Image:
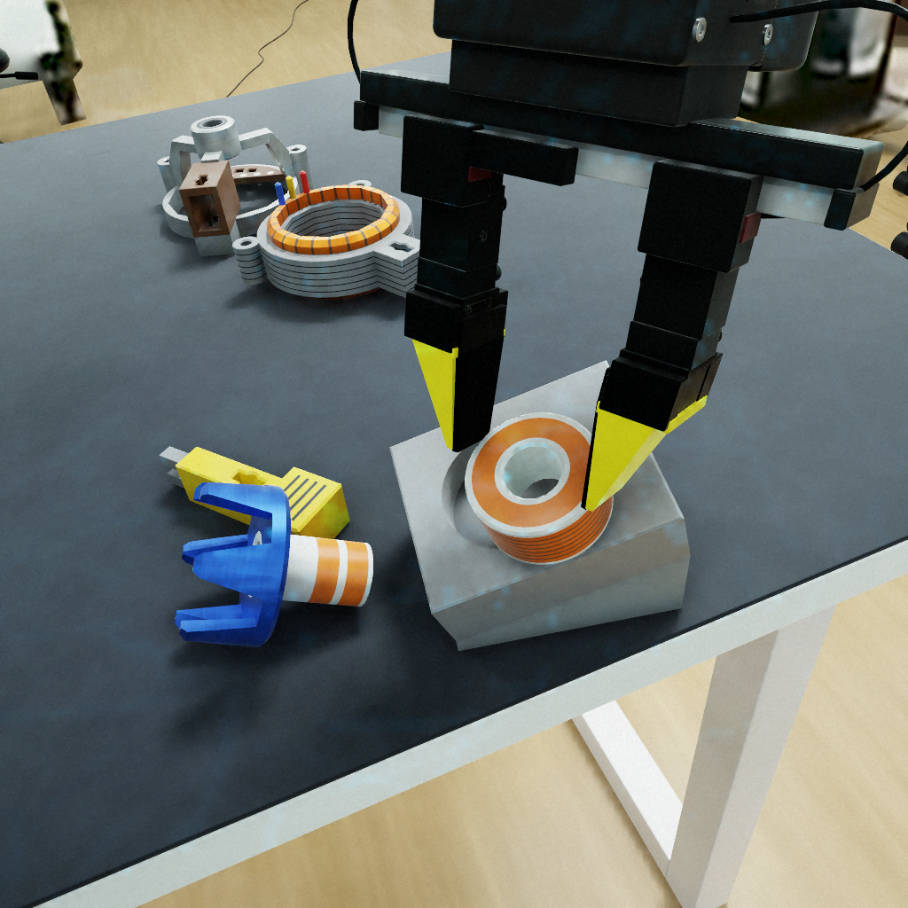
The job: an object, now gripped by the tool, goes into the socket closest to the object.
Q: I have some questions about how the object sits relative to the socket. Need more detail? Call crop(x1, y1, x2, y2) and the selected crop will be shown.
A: crop(360, 370, 730, 740)
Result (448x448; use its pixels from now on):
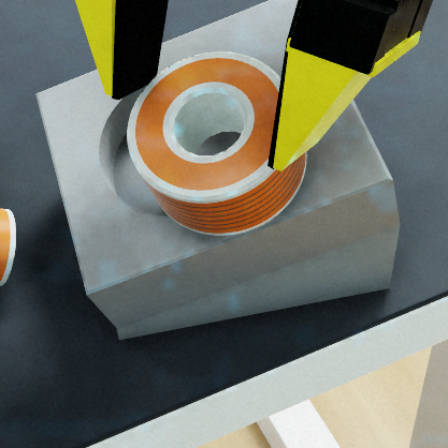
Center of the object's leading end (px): x=226, y=162
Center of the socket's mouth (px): x=178, y=139
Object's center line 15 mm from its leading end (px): x=215, y=137
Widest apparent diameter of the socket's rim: 167 px
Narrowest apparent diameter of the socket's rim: 140 px
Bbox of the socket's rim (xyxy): [98, 69, 260, 215]
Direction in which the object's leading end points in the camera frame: [0.30, 0.50, 0.81]
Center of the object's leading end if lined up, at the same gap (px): x=176, y=137
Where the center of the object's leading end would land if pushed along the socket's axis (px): x=228, y=165
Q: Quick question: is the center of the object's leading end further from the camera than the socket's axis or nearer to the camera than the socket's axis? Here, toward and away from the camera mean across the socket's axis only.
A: Nearer
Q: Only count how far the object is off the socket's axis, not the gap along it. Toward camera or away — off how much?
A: 14.7 mm toward the camera.
